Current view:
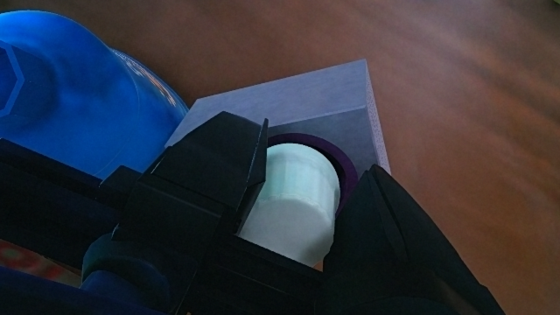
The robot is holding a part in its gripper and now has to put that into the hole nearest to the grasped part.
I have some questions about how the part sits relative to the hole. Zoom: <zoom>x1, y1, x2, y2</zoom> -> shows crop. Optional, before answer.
<zoom>190, 50, 430, 290</zoom>
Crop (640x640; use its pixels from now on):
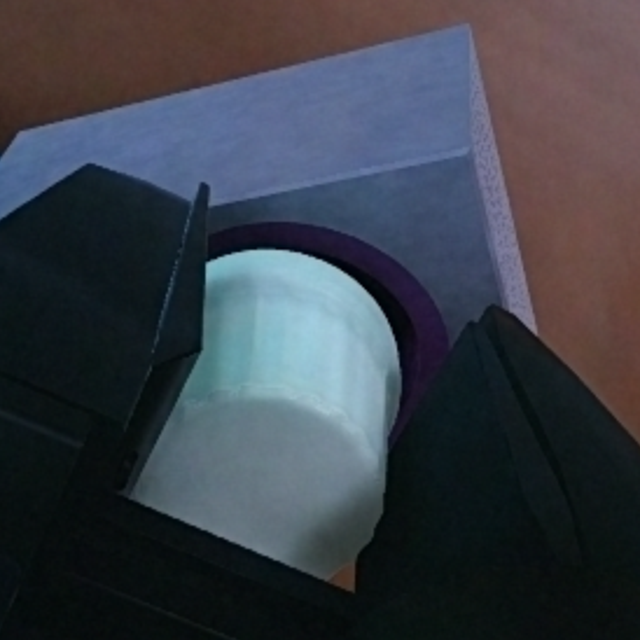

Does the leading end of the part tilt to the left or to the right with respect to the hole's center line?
left

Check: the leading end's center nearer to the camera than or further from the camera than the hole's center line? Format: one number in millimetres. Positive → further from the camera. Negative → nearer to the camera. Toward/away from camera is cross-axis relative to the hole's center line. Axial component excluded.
-2.6

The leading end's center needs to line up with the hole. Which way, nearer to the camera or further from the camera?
further

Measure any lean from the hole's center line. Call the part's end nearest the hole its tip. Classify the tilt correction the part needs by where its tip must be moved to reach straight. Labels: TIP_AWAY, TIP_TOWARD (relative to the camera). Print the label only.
TIP_TOWARD

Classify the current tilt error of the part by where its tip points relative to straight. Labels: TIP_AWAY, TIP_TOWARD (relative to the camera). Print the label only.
TIP_AWAY
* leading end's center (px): (269, 364)
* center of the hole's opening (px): (291, 354)
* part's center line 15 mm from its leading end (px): (263, 442)
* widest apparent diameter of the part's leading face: 255 px
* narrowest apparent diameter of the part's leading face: 225 px
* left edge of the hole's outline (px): (166, 327)
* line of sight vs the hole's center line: 40°
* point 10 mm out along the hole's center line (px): (278, 418)
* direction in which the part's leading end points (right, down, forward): [0.06, -0.40, 0.92]
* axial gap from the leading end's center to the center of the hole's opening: 5.2 mm
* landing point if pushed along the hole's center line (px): (276, 332)
